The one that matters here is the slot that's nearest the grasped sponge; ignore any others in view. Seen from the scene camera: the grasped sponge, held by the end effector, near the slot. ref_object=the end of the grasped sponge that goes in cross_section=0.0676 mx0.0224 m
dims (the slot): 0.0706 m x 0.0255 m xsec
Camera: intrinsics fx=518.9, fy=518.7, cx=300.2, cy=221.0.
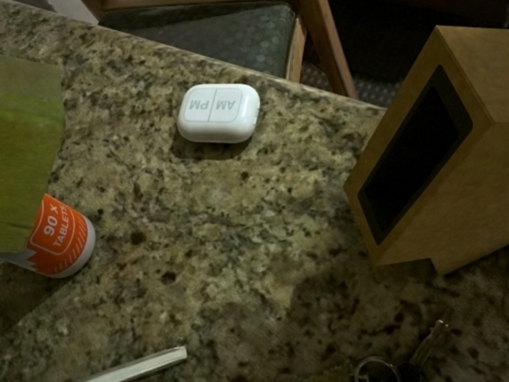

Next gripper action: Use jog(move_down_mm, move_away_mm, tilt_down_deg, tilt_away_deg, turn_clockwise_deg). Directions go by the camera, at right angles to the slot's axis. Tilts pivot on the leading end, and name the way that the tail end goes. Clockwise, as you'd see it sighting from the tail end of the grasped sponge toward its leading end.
jog(6.9, 6.6, 9, 13, 0)
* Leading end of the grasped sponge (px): [43, 170]
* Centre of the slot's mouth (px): [405, 166]
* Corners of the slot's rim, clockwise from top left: [432, 83], [461, 134], [382, 234], [364, 190]
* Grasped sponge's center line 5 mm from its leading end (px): [25, 168]
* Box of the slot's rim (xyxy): [364, 83, 461, 234]
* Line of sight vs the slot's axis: 55.6 degrees
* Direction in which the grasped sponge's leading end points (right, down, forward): [0.80, 0.04, 0.59]
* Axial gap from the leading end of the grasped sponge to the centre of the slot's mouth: 138.1 mm
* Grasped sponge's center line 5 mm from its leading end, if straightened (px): [25, 171]
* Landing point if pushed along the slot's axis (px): [413, 149]
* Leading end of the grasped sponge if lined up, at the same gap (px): [46, 192]
